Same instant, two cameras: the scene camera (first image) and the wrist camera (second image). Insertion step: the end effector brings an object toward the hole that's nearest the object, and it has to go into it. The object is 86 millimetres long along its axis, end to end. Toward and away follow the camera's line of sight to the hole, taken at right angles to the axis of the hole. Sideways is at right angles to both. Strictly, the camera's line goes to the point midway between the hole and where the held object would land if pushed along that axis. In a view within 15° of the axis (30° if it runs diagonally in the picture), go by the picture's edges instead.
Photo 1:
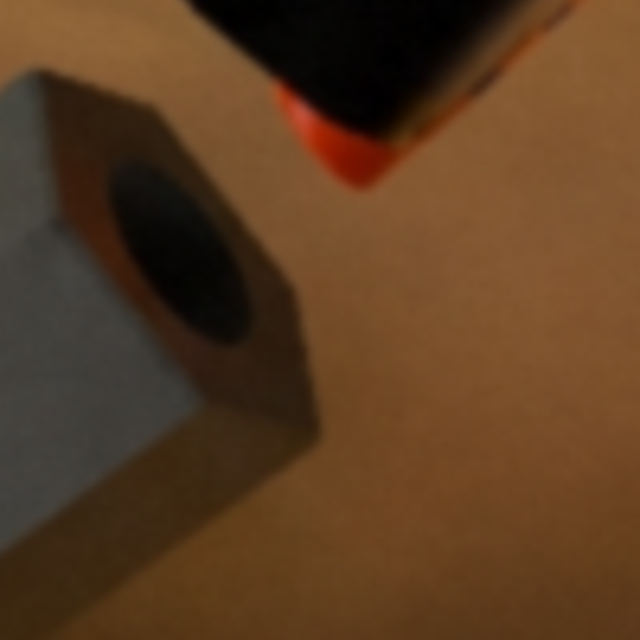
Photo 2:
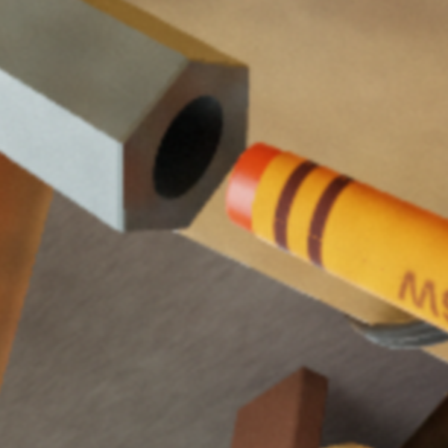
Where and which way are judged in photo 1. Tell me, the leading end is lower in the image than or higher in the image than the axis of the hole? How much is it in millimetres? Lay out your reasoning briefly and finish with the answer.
Leading end at (315, 137), hole at (180, 251)
Gap along the axis ≈ 8.7 mm
Pushed straight in, it lands at (173, 240)
Its miss has a component of 13.2 px up in the image
Scale that way ≈ 21.41 px/mm
Offset = 13.2 / 21.41 = 0.6 mm
Answer: 0.6 mm higher
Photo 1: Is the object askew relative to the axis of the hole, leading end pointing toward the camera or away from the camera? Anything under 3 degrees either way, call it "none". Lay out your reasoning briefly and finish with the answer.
If it were straight, the object would be seen about 71° from end-on
It's seen about 77° from end-on
Its rear end leans 77 - 71 = 6° away from the camera, so its leading end points toward the camera
Answer: Toward
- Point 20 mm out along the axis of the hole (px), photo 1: (509, 12)
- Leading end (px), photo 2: (245, 181)
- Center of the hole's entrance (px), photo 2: (188, 147)
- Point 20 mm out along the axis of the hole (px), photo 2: (331, 232)
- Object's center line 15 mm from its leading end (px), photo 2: (354, 231)
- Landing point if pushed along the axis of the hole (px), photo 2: (185, 145)
